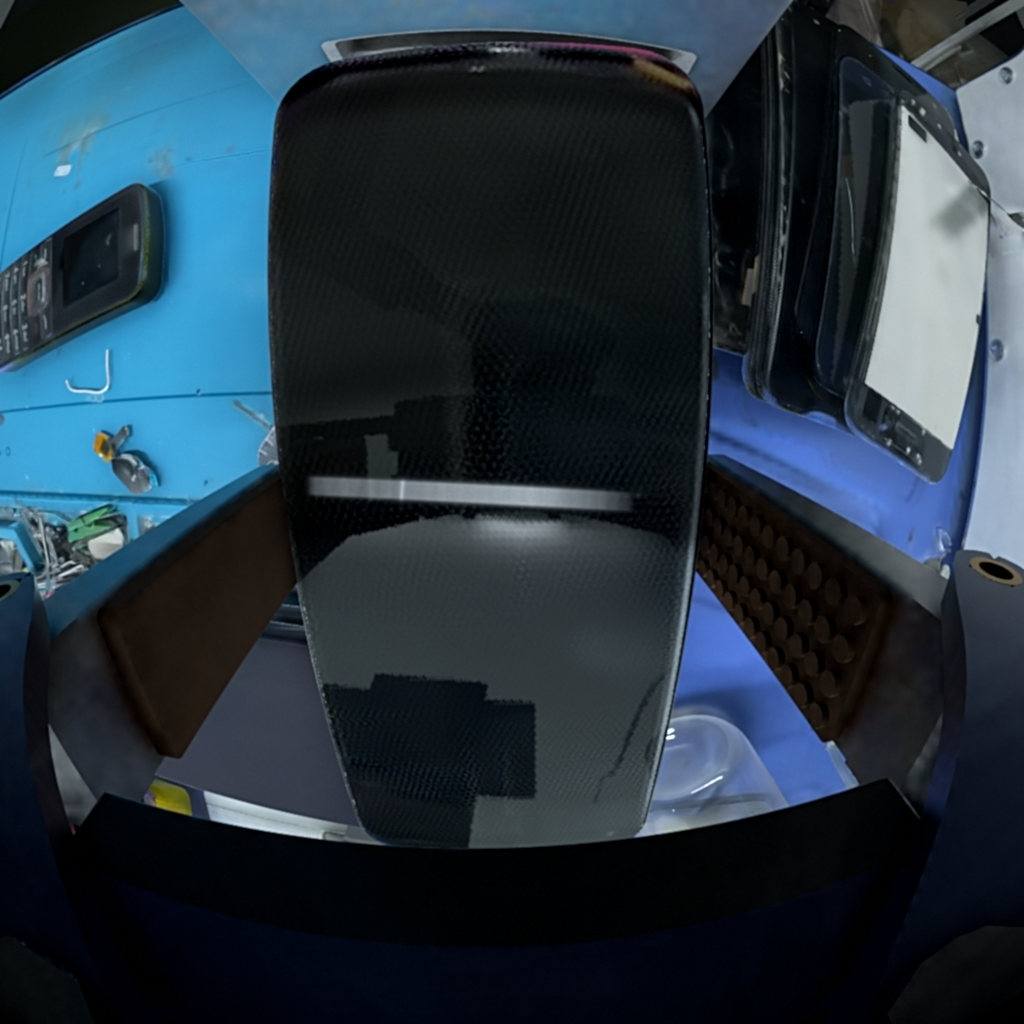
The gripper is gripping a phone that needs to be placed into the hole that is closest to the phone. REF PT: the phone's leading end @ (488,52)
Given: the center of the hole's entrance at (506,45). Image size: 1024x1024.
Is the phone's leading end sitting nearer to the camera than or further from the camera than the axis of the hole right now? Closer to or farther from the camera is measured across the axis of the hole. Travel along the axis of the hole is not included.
Nearer

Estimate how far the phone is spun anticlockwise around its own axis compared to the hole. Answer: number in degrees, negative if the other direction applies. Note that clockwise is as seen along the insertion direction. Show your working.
Across its leading end, its midline runs from (320,72) to (661,62)
Matched to the hole, that would run from (320,73) to (662,61)
So it's rolled about 1° clockwise
=> -1

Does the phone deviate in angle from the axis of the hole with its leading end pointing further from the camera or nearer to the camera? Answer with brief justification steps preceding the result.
If it were straight, the phone would be seen about 52° from end-on
It's seen about 55° from end-on
Its tail end leans 55 - 52 = 3° further from the camera, so its leading end points nearer to the camera
=> Nearer

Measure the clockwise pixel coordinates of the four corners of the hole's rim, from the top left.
(332,41), (684,52), (671,77), (346,66)

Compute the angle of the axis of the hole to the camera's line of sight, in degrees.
51 deg

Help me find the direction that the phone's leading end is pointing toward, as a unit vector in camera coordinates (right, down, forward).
[-0.01, -0.96, -0.29]

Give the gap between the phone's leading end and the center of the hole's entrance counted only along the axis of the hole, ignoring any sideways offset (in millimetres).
16.9 mm

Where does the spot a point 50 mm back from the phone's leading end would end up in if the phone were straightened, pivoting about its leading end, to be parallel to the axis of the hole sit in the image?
(465,305)

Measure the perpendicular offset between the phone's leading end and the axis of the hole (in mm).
17.9 mm

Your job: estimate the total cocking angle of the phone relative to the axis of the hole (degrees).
6 deg
